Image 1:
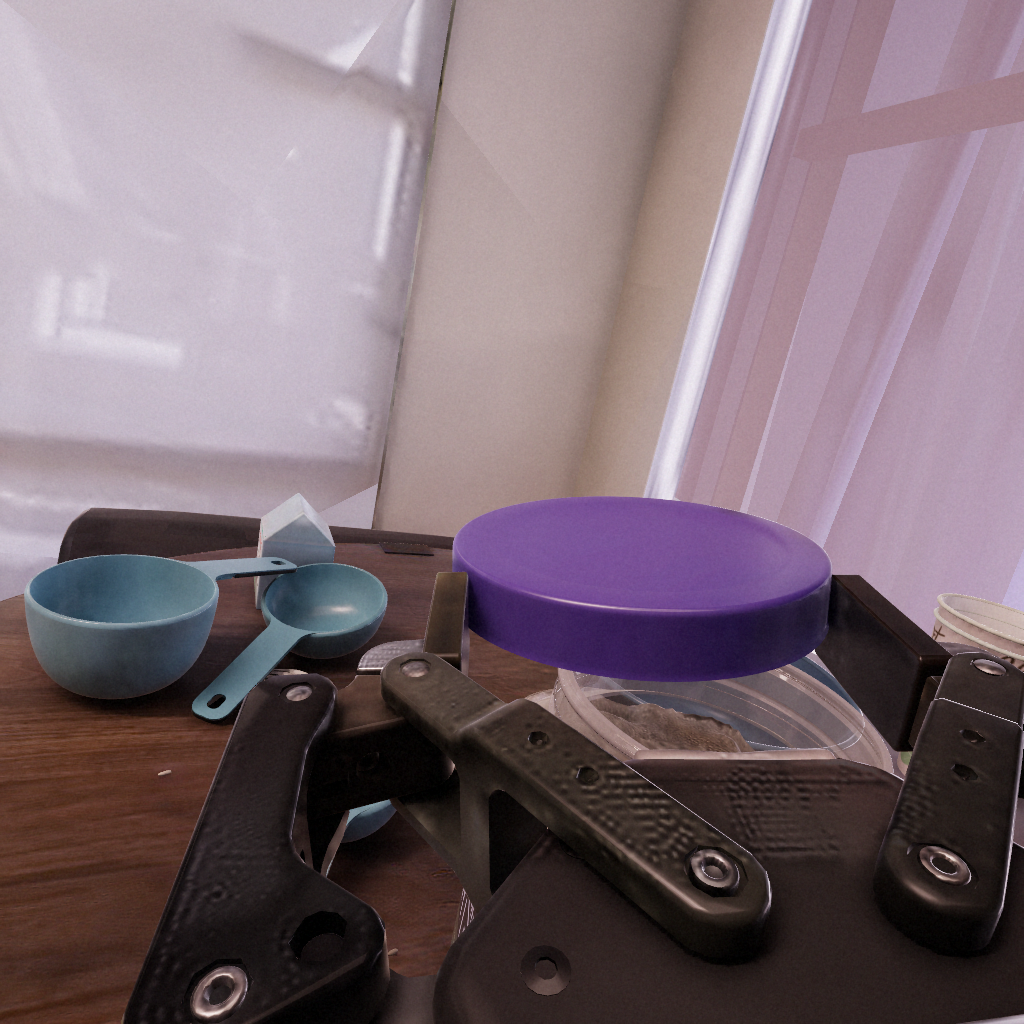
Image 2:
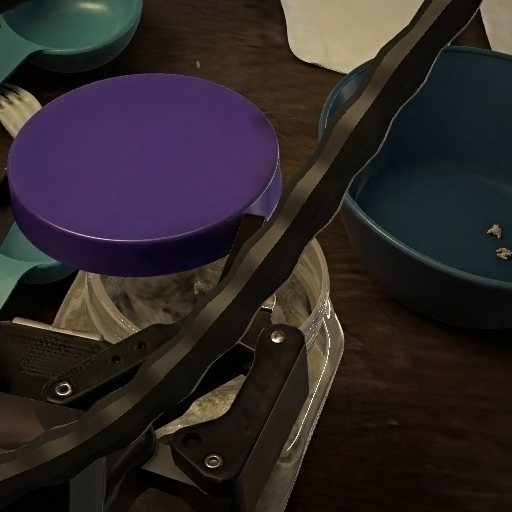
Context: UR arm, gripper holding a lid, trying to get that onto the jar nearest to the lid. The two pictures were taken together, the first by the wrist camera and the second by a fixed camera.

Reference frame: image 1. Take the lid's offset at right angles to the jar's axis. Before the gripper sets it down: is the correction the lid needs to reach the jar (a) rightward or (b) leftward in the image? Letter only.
a

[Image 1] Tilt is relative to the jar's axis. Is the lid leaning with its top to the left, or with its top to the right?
Top to the left

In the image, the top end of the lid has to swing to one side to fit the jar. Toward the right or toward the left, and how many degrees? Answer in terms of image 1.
Toward the right, 11°
